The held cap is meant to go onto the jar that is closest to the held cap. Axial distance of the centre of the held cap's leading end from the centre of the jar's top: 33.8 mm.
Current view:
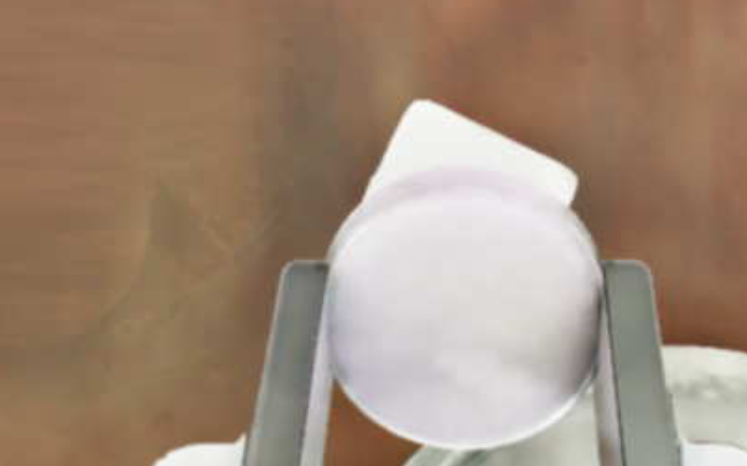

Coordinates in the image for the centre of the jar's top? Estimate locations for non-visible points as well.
(457, 228)
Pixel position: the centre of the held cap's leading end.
(463, 297)
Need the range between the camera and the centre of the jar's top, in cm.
18.1 cm
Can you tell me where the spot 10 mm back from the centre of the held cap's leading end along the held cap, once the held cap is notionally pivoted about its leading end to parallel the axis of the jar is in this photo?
(464, 307)
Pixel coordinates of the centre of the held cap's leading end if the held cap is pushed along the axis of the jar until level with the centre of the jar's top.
(462, 269)
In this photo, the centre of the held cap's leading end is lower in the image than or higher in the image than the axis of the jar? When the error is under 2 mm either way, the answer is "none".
Lower
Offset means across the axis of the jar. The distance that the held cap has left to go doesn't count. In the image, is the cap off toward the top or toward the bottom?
Bottom
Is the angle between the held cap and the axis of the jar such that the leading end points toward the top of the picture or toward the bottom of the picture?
Up
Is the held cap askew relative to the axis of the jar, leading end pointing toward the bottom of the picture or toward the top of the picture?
Up
